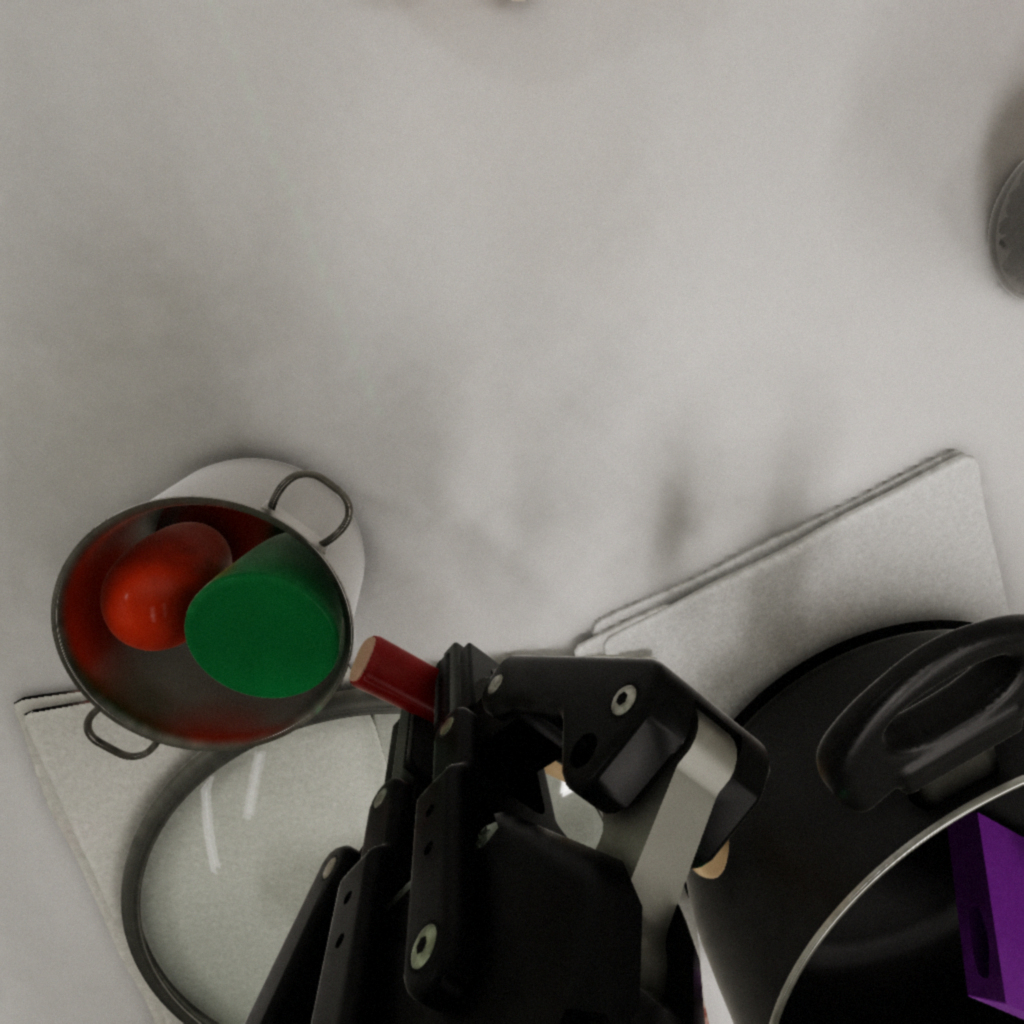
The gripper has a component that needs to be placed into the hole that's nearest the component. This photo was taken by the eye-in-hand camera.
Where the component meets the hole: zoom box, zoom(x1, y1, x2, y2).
zoom(624, 624, 1024, 1024)
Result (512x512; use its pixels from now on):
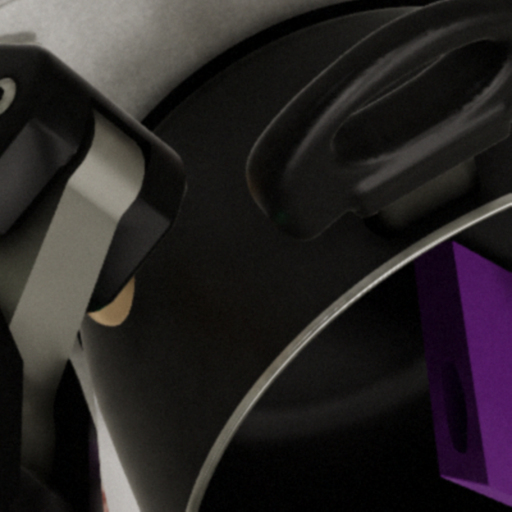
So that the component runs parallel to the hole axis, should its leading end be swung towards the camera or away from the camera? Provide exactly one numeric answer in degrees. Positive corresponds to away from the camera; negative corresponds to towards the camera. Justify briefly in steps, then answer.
If it were straight, the component would be seen about 46° from end-on
It's seen about 33° from end-on
Its rear end leans 46 - 33 = 13° towards the camera, so its leading end points away from the camera
Answer: -13
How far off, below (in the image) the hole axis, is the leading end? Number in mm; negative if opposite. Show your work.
Leading end at (130, 284), hole at (455, 404)
Gap along the axis ≈ 160.2 mm
Pushed straight in, it lands at (446, 427)
Its miss has a component of 25.8 px down in the image
Scale that way ≈ 2.91 px/mm
Offset = 25.8 / 2.91 = 8.9 mm
Answer: 8.9
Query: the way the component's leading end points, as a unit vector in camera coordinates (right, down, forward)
[0.71, 0.53, 0.45]
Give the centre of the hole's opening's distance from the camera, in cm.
42.6 cm
